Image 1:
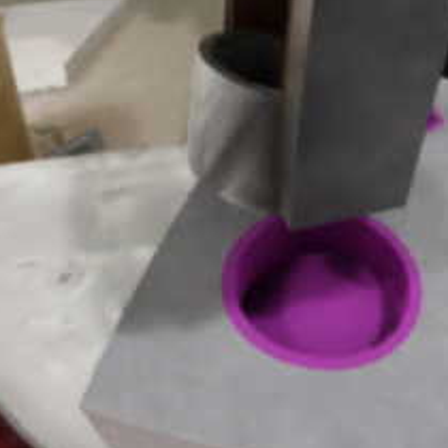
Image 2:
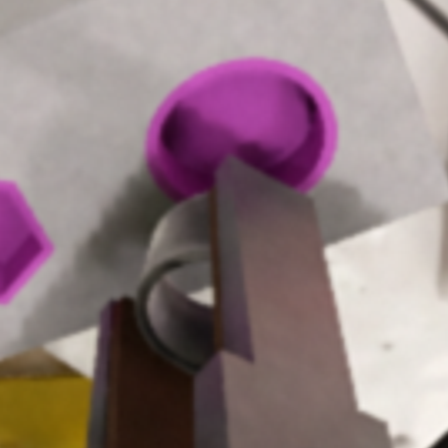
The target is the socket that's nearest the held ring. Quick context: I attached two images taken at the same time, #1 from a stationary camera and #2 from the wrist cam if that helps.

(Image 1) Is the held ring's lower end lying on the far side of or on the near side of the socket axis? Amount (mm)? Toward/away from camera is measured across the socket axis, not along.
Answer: far side, 11 mm
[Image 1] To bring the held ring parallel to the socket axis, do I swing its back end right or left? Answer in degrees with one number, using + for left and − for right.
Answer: 10
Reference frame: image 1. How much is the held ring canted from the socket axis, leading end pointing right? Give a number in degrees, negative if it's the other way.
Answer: -10
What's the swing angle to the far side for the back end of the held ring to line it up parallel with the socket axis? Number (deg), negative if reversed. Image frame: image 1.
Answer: -8
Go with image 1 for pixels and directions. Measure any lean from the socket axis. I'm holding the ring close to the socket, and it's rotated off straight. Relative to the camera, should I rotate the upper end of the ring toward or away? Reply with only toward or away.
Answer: toward
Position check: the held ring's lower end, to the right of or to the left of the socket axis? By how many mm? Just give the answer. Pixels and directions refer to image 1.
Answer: left, 10 mm
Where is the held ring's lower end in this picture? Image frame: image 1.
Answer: (266, 166)
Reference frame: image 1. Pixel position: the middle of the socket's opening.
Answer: (325, 277)
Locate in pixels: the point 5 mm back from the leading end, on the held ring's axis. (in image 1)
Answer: (273, 138)
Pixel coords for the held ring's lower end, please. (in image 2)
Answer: (227, 254)
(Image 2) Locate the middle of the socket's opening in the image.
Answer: (240, 140)
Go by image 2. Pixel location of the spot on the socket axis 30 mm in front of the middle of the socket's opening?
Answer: (258, 247)
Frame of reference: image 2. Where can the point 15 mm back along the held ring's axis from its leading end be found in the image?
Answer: (214, 306)
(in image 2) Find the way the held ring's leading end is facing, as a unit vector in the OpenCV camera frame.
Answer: [0.16, -0.37, 0.91]
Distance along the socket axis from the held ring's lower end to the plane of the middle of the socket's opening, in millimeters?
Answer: 13 mm
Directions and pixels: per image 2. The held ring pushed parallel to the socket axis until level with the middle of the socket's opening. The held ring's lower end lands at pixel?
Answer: (221, 211)
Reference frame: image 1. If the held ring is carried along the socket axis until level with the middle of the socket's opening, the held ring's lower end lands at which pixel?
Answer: (265, 224)
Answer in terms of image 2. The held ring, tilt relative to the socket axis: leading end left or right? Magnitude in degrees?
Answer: right, 12°
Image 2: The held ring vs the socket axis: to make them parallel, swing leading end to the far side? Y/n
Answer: no
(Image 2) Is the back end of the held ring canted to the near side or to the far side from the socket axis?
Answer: near side
